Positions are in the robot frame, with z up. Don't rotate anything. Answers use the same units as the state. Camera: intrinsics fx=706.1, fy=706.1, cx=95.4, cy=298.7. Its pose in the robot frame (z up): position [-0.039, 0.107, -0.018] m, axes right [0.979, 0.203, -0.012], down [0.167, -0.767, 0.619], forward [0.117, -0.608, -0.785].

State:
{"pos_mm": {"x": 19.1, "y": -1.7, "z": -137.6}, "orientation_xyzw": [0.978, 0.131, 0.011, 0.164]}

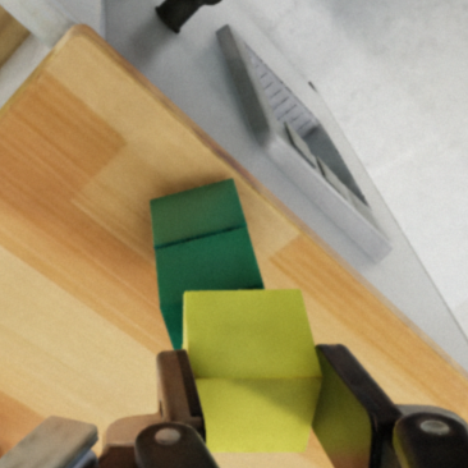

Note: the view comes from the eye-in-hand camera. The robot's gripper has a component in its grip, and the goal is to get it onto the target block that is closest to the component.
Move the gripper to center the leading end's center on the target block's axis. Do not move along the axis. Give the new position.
{"x": 19.1, "y": -12.2, "z": -137.6}
